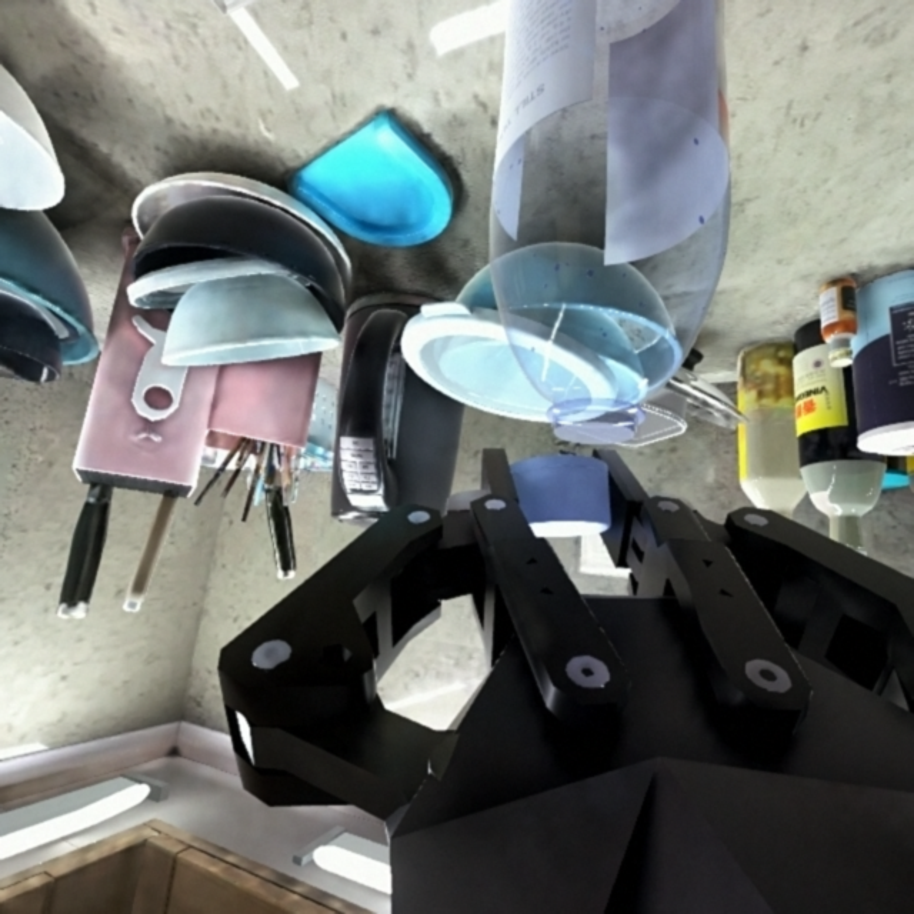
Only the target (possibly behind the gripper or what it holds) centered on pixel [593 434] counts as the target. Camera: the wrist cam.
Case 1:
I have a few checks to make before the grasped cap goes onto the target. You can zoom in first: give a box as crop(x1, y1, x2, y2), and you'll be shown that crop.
crop(400, 360, 640, 600)
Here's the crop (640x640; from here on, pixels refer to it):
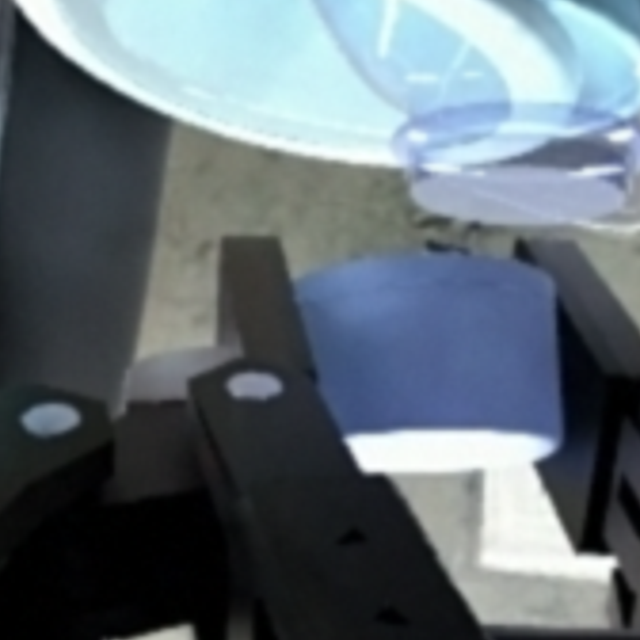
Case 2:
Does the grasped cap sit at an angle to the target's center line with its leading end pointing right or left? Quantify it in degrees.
6° left
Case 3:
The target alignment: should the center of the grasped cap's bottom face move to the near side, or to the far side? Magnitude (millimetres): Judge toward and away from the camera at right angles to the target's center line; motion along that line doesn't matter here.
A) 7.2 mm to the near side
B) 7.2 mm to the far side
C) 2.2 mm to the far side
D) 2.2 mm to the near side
B
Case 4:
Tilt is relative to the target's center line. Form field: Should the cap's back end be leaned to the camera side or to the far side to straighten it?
The back end should be leaned 3° to the far side.
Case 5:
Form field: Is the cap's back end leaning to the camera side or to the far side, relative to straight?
The back end leans 3° to the camera side.
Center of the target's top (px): (516, 198)
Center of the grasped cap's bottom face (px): (416, 291)
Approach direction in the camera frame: [0.10, -0.97, 0.23]
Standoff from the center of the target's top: 13.6 mm
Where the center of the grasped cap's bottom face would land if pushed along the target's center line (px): (422, 177)
